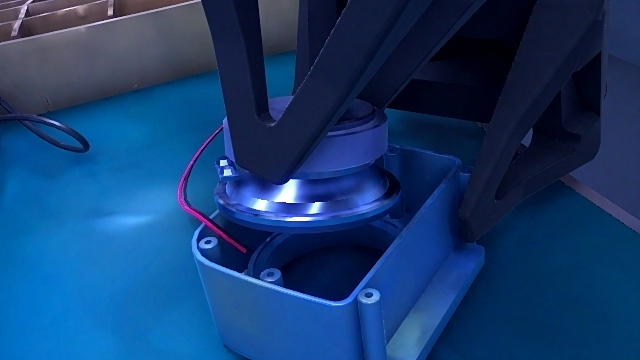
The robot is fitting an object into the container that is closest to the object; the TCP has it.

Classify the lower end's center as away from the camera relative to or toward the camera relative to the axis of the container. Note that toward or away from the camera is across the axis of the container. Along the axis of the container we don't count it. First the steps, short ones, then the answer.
Lower end at [307, 197], container at [324, 201]
Gap along the axis ≈ 7.6 mm
Pushed straight in, it lands at [311, 219]
Its miss has a component of 15.3 px toward the camera
Scale that way ≈ 1.85 px/mm
Offset = 15.3 / 1.85 = 8.3 mm
=> Toward
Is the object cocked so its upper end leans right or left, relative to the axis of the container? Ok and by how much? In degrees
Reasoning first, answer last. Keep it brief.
Lower end at [307, 197]
10 mm back along its center line: [306, 164]
If it were straight, that would be at [303, 167]
The difference has a component of 3.8 px right
At about 3.56 px/mm, that's 3.8 / 3.56 = 1.1 mm
Its upper end leans asin(1.1 / 10) = 6° that way, so its lower end points left
=> 6 deg right
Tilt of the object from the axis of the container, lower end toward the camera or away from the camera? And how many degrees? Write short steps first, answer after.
Lower end at [307, 197]
10 mm back along its center line: [306, 164]
If it were straight, that would be at [303, 167]
The difference has a component of 3.6 px away from the camera
At about 1.76 px/mm, that's 3.6 / 1.76 = 2.0 mm
Its upper end leans asin(2.0 / 10) = 12° that way, so its lower end points toward the camera
=> 12 deg toward
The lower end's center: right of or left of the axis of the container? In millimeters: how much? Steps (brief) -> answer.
Lower end at [307, 197], container at [324, 201]
Gap along the axis ≈ 7.6 mm
Pushed straight in, it lands at [311, 219]
Its miss has a component of 16.0 px left
Scale that way ≈ 3.35 px/mm
Offset = 16.0 / 3.35 = 4.8 mm
=> 4.8 mm left
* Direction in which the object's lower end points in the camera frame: [0.02, 0.95, 0.32]
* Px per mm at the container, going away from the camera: 1.8
